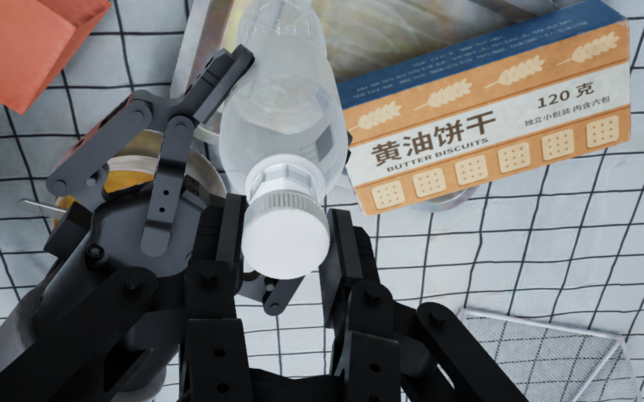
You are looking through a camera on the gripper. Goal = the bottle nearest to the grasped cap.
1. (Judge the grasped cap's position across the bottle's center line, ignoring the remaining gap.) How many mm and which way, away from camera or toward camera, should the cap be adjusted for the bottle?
1.5 mm toward the camera.
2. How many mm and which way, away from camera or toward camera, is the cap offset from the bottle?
1.5 mm away from the camera.
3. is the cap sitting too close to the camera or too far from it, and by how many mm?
too far from the camera, 1.5 mm
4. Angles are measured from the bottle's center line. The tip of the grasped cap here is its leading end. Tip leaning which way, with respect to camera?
Away from the camera.
